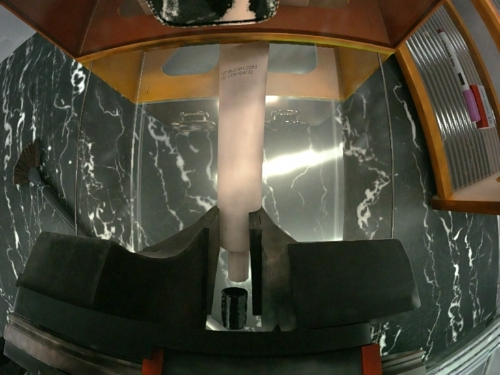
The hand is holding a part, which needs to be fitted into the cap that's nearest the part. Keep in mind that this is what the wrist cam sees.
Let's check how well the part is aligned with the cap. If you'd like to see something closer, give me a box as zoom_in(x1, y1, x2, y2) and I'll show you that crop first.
zoom_in(190, 220, 290, 320)
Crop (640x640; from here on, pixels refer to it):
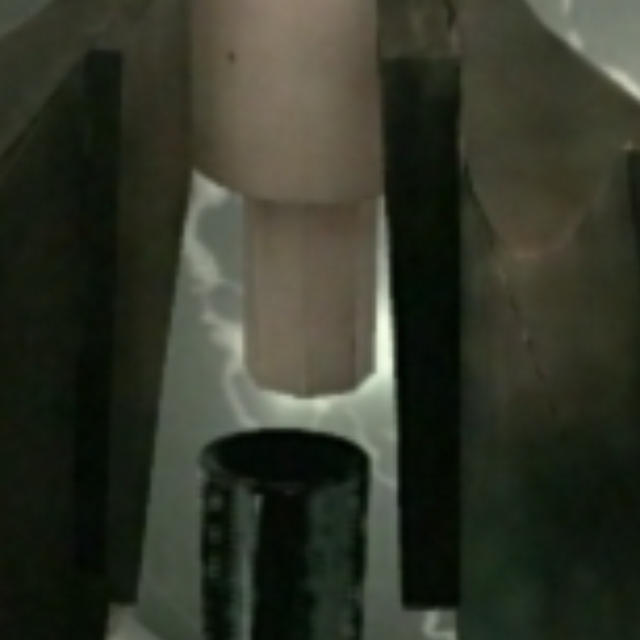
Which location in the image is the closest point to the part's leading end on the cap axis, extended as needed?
(286, 375)
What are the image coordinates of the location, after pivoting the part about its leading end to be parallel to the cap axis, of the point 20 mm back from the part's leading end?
(314, 179)
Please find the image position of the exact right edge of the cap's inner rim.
(358, 458)
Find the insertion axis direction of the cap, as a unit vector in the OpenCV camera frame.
[-0.03, 1.00, -0.04]
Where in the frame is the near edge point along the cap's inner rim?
(284, 484)
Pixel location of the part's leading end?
(309, 369)
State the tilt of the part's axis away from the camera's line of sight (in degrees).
62
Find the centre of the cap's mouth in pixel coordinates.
(285, 456)
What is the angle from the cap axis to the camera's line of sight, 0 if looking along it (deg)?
68
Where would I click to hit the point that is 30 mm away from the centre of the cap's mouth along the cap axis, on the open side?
(291, 171)
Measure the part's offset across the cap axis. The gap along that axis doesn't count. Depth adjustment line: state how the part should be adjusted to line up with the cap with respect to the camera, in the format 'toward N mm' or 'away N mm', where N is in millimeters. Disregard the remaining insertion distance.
toward 2.0 mm
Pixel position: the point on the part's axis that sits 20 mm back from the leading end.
(310, 187)
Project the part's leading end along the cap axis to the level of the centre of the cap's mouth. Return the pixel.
(307, 449)
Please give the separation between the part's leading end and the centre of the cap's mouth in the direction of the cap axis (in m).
0.0089
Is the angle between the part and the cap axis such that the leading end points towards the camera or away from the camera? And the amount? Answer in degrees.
9° away
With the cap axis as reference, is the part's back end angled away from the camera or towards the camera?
Towards
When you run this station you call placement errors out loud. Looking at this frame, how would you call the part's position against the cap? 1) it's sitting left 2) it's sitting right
2
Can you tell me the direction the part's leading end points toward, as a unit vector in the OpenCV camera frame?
[-0.02, 0.99, 0.11]
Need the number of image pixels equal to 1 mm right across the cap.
10.0
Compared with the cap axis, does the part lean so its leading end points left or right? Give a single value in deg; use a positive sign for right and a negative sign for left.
1
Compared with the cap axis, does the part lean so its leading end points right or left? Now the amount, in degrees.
1° right
